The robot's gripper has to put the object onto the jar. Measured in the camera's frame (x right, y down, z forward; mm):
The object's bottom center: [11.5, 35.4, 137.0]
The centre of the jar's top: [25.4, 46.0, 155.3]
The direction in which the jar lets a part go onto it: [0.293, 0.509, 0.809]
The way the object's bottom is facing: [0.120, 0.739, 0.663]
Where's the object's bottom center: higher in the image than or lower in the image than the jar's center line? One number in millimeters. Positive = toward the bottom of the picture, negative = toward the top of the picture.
1
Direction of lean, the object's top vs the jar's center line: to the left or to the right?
Right
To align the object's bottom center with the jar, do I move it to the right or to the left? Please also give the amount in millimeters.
7 mm right
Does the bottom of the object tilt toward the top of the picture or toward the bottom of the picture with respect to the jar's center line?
Down
